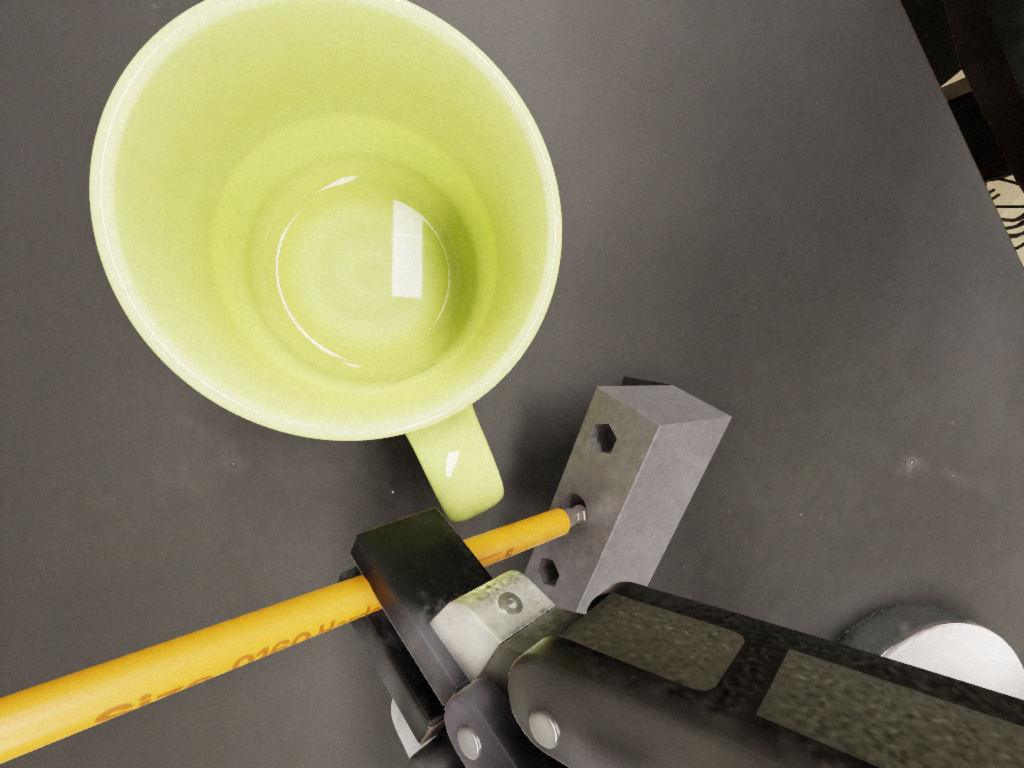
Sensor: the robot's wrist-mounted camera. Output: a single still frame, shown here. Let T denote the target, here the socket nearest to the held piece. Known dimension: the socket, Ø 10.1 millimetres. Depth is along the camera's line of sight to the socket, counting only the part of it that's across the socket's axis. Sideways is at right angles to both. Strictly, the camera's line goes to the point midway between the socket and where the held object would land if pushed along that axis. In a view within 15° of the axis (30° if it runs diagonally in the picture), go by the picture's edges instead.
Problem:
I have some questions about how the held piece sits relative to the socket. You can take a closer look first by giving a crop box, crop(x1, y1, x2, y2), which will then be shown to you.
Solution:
crop(520, 470, 630, 580)
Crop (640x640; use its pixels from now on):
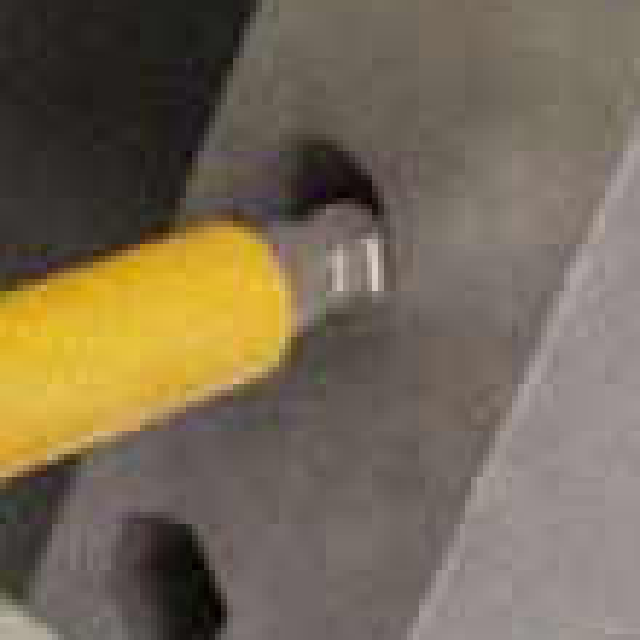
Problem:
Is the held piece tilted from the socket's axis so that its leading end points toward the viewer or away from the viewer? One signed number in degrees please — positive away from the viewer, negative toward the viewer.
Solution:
1
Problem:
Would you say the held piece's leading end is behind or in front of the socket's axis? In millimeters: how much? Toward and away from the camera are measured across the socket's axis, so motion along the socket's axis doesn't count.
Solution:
In front, 3.8 mm
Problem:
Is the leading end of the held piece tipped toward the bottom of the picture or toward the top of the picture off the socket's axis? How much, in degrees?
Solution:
Up, 3 degrees
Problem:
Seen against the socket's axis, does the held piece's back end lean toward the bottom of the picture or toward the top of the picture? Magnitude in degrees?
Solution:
Down, 3 degrees
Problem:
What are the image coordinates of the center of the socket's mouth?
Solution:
(314, 226)
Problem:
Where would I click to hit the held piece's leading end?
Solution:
(368, 247)
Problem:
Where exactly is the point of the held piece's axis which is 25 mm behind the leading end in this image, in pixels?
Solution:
(44, 370)
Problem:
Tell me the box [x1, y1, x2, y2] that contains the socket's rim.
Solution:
[246, 134, 387, 320]
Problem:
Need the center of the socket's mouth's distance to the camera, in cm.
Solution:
16.2 cm
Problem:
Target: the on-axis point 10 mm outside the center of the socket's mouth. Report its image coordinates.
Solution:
(190, 261)
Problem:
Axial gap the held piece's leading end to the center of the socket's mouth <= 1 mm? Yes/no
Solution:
Yes
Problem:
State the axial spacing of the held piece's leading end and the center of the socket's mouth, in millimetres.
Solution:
0.5 mm
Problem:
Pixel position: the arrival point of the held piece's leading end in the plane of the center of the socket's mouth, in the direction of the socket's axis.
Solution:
(374, 246)
